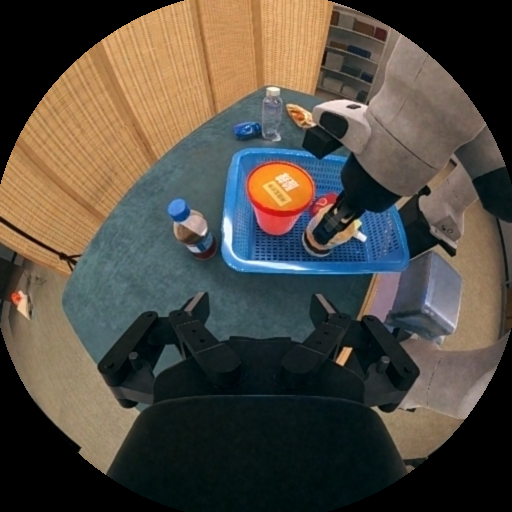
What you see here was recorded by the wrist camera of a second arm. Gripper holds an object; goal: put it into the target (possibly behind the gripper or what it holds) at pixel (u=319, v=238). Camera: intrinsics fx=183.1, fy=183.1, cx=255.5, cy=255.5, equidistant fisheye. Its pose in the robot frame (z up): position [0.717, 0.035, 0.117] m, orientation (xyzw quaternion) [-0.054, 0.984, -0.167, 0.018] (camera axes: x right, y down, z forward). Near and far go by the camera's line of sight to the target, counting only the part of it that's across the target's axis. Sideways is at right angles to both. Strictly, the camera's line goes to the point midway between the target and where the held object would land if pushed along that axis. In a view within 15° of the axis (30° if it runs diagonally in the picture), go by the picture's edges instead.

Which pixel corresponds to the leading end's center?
[321, 234]

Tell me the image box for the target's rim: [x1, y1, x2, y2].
[304, 224, 334, 253]

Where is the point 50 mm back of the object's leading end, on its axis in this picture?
[333, 225]

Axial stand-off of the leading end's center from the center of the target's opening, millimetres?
Can't tell exactly from this far: probably 0 to 31 mm. A closer look would help.

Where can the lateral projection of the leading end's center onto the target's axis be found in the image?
[322, 235]

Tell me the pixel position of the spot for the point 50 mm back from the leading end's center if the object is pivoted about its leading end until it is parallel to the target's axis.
[329, 221]

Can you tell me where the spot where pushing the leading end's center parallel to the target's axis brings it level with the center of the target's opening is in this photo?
[318, 237]

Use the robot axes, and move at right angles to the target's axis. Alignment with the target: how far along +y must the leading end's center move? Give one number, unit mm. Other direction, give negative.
2.8

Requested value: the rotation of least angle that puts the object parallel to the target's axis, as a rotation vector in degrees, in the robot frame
[8, 8, 0]

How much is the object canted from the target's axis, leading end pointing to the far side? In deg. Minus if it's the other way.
2.2

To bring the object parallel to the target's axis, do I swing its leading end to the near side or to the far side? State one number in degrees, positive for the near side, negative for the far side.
2.2

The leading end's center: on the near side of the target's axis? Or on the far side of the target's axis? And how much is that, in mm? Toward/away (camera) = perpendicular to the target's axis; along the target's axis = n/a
Unclear from this view: somewhere between 1.0 mm to the near side and 10.0 mm to the far side. A closer look or another angle would help.

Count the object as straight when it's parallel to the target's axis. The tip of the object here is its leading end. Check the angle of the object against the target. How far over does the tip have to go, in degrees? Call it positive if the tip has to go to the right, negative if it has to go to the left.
+11.1°

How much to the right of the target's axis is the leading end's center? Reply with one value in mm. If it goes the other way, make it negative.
-3.3

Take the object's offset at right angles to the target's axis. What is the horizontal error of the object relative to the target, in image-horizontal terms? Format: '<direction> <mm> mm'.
left 3.3 mm
